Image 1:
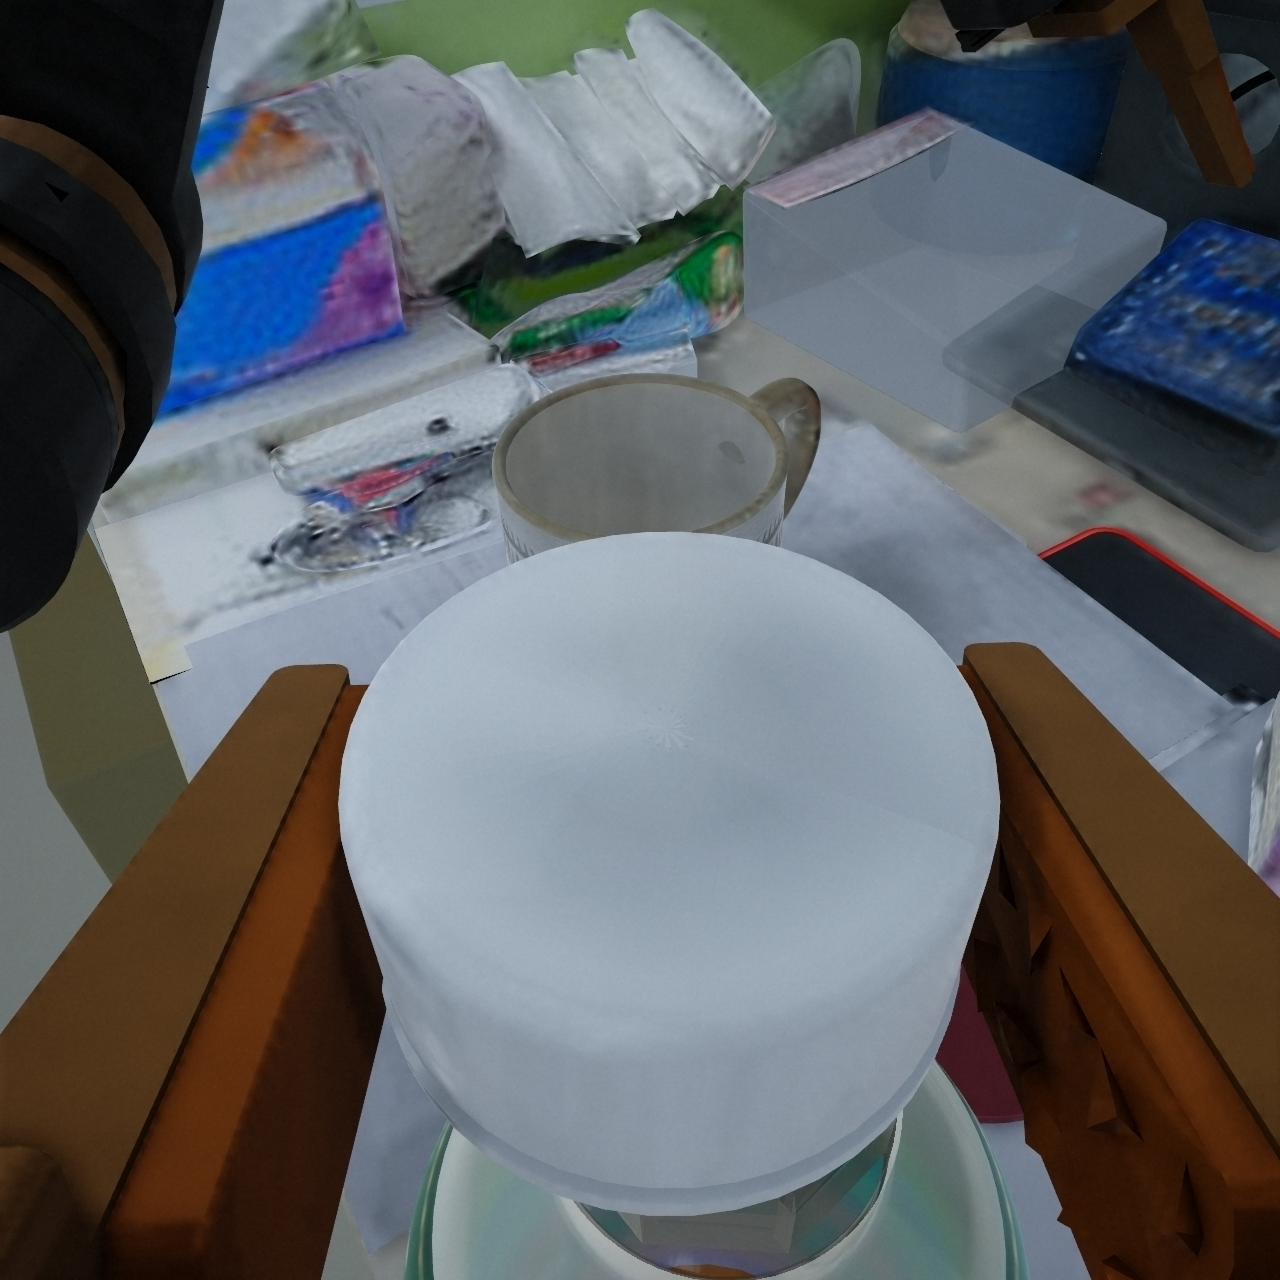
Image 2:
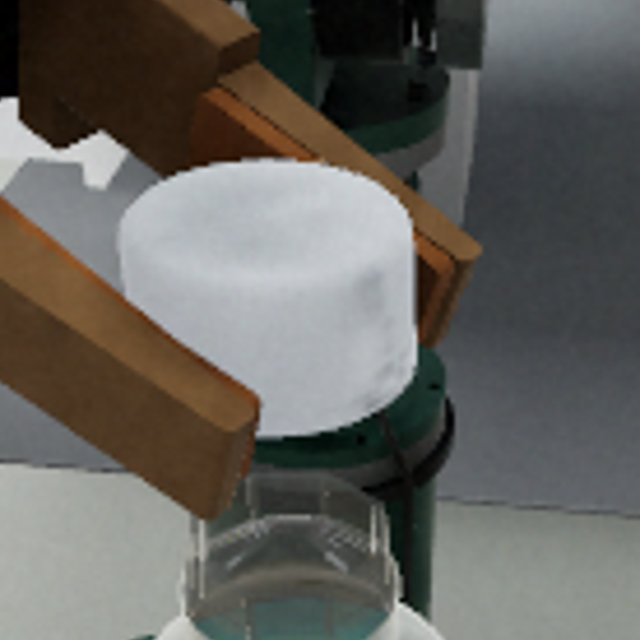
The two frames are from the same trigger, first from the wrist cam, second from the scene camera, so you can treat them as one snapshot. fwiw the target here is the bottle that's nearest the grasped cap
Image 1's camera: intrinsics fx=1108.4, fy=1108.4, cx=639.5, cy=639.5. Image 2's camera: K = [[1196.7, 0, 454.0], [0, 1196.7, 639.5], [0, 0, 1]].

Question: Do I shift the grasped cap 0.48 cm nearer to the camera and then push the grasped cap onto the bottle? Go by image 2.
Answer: Yes. It's already straight, so go ahead.
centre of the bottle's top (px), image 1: x=720, y=1030
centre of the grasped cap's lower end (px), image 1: x=667, y=919
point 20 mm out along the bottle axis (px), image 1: x=728, y=868
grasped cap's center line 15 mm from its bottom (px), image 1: x=666, y=743
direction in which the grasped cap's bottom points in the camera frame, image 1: [0.02, 0.70, 0.71]
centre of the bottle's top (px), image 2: x=288, y=530
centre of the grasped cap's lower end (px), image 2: x=276, y=358
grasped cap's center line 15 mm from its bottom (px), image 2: x=267, y=226
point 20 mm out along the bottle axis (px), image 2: x=279, y=383
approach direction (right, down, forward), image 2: [-0.05, 0.71, 0.70]
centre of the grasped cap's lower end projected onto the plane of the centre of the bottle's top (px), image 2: x=285, y=504
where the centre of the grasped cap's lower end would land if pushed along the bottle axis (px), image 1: x=670, y=1078

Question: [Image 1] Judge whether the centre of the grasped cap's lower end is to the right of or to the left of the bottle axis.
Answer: left
